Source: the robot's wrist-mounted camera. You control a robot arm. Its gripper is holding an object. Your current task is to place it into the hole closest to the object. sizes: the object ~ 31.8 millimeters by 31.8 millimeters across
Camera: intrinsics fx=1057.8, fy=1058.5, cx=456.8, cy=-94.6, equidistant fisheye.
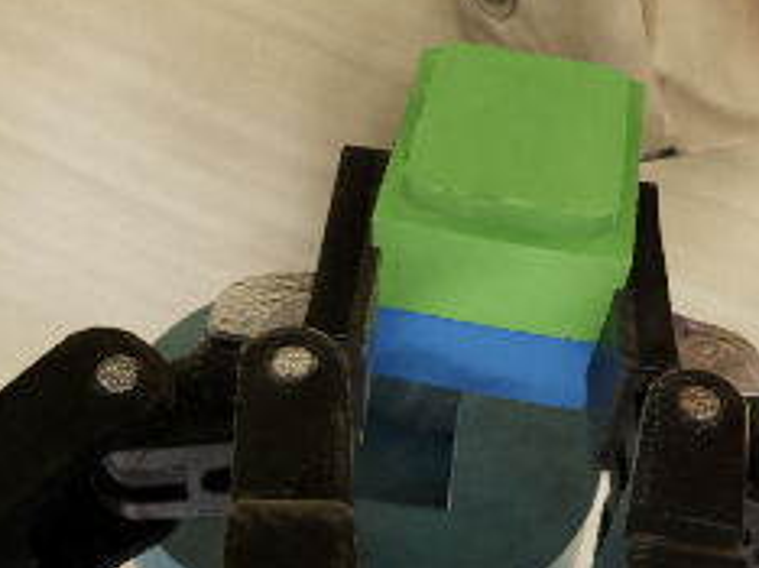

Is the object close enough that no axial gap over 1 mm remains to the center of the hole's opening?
No
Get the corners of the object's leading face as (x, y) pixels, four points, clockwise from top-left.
(414, 212), (602, 244), (583, 411), (370, 373)
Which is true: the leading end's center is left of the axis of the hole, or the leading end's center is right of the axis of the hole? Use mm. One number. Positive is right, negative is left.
19
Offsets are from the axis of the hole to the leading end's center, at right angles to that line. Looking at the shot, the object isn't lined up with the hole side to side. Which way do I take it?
Left
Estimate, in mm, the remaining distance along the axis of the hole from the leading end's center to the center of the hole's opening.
23 mm
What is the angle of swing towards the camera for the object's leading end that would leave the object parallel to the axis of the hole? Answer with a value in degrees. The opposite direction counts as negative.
15.8
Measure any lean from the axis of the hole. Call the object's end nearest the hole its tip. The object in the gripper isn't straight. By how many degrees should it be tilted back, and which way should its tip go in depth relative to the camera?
15.8°, tip toward the camera
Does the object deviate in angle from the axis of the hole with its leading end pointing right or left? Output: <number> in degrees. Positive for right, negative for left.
0.7
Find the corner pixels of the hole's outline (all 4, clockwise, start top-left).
(281, 344), (463, 368), (450, 510), (240, 480)
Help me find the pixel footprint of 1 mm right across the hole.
6.1
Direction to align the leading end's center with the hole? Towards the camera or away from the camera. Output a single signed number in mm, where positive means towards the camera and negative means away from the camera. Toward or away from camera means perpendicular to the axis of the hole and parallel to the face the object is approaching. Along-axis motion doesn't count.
7
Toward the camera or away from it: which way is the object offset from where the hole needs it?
Away
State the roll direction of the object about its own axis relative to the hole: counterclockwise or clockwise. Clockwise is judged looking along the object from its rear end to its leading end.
Clockwise
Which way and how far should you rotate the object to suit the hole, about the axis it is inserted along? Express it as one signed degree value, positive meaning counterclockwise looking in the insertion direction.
+5.2°
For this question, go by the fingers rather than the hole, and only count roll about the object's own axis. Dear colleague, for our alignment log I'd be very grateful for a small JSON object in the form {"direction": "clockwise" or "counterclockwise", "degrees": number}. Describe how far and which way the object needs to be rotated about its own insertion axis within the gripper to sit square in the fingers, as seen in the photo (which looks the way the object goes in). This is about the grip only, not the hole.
{"direction": "counterclockwise", "degrees": 5.3}
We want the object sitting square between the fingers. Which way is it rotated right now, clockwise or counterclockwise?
Right now it's rotated clockwise, by 5.3°.
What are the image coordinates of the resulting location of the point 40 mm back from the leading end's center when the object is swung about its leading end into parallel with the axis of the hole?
(525, 87)
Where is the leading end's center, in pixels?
(493, 307)
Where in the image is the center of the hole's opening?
(359, 423)
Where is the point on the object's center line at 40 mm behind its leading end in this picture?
(520, 138)
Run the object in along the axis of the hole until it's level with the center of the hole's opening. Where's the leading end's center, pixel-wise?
(477, 407)
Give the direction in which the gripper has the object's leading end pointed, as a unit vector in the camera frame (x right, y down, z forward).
[-0.06, 0.82, 0.58]
